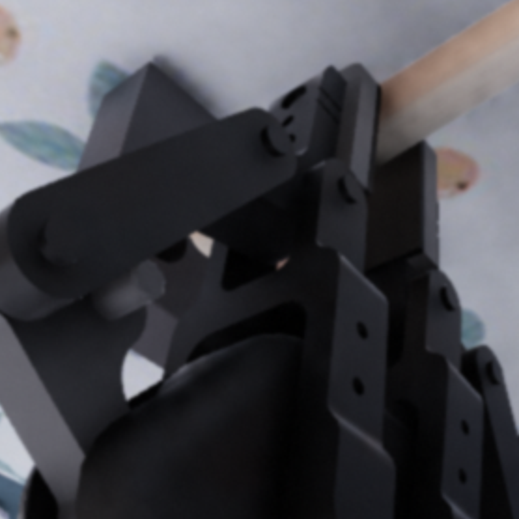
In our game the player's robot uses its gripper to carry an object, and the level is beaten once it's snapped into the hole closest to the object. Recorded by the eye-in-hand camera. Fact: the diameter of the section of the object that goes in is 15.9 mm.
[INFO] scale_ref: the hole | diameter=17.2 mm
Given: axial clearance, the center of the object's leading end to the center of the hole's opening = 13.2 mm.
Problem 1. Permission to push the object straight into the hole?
Not yet. Tilt the object's back end 4° down in the image and 6° closer to the camera, pivoting on its leading end. Shift the object 5.8 mm up in the image and 4.3 mm farther from the camera. Then guide it straight in.
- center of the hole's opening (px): [163, 231]
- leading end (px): [200, 237]
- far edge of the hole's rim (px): [181, 222]
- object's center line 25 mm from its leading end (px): [279, 187]
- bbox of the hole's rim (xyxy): [137, 200, 187, 262]
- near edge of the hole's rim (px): [143, 241]
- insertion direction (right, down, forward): [-0.73, 0.36, 0.59]
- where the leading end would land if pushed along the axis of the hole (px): [164, 256]
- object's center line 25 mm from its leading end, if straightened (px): [278, 197]
